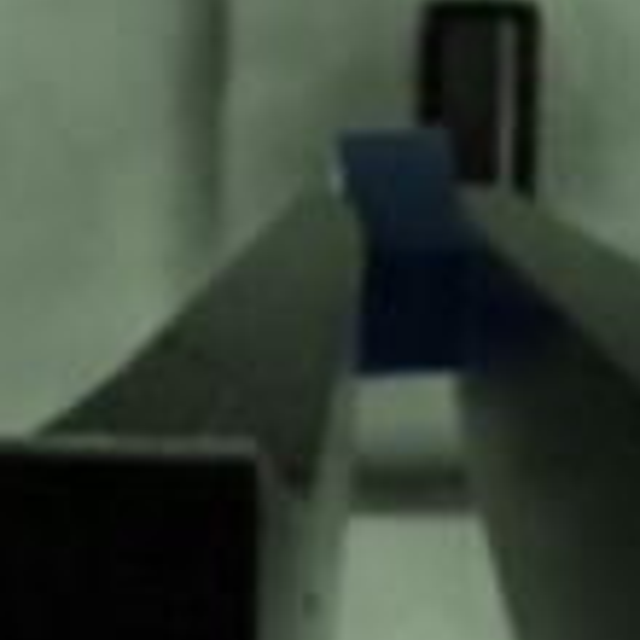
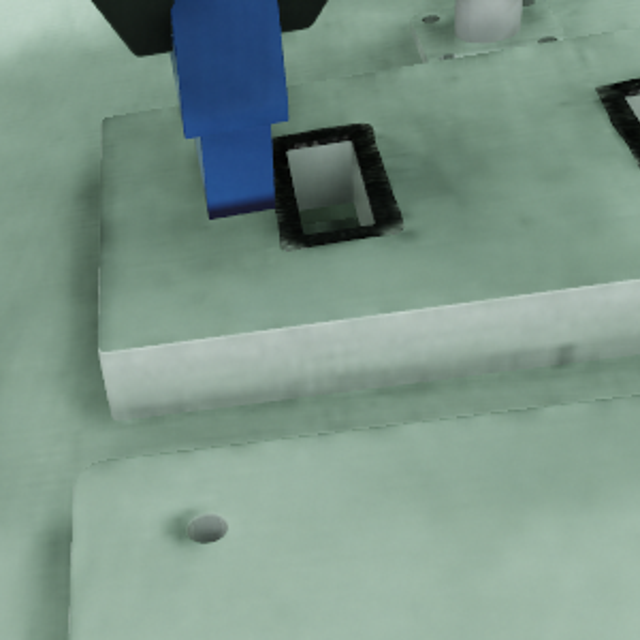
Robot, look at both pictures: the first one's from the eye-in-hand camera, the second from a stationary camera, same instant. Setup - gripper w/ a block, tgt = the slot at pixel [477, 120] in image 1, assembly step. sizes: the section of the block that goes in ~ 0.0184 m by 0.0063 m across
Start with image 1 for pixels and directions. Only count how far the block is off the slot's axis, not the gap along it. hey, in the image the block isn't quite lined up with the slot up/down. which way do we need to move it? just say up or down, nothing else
up
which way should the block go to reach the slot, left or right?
right
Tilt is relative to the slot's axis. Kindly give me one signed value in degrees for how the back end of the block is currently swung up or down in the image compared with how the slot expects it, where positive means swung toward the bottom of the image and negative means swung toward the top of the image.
+6.3°
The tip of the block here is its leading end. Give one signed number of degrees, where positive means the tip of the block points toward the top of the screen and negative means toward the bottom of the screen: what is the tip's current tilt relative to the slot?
6.3
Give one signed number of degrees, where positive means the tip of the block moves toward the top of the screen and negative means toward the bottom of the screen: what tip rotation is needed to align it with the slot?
-6.3
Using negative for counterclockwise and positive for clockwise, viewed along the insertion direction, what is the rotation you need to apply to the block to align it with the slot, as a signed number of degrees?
+2.8°
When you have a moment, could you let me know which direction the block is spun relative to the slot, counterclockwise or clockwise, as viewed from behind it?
Counterclockwise
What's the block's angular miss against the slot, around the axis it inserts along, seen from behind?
2.8 degrees counterclockwise
